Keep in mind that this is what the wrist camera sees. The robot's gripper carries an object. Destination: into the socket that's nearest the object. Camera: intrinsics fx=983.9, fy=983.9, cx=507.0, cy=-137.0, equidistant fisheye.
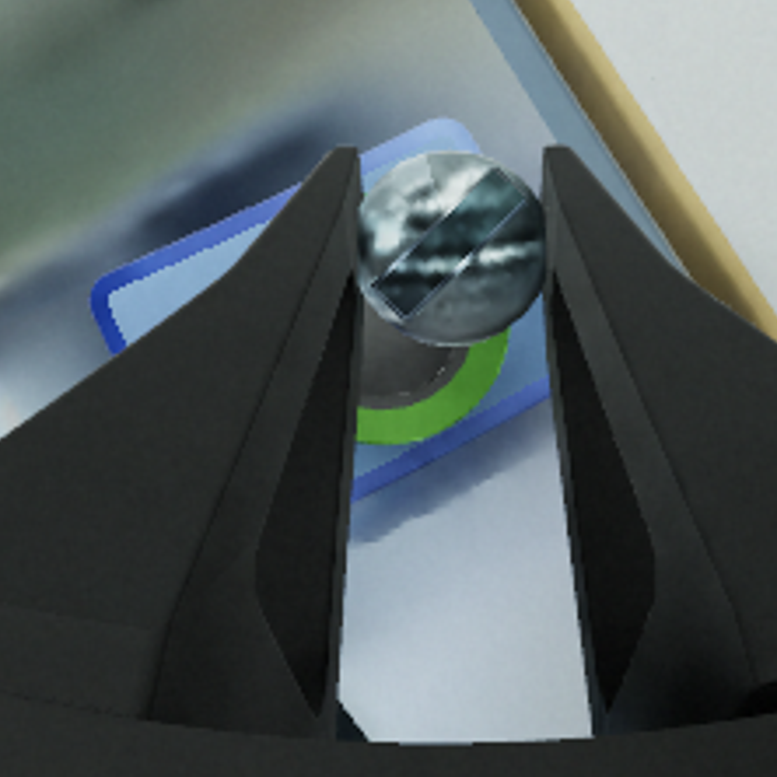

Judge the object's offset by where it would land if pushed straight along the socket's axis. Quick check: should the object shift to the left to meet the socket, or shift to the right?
It should shift to the left.
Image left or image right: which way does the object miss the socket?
Image right
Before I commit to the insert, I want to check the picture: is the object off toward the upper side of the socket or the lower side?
It's off toward the upper side in the picture.
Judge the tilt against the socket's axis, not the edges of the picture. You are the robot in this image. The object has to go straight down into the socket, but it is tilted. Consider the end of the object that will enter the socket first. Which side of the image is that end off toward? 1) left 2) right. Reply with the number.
2
